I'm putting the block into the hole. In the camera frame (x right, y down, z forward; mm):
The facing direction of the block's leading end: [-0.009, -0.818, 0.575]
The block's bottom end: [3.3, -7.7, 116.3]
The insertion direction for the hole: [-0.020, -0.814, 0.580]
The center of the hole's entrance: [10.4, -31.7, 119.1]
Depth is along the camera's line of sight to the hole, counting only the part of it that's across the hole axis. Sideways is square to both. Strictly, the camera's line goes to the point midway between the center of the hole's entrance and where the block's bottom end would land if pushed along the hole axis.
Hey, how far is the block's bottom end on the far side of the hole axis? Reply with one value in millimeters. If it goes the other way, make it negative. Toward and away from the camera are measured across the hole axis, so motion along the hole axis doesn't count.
10.9

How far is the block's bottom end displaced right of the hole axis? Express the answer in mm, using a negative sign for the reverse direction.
-8.6

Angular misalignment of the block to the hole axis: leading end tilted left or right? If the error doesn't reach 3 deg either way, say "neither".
neither
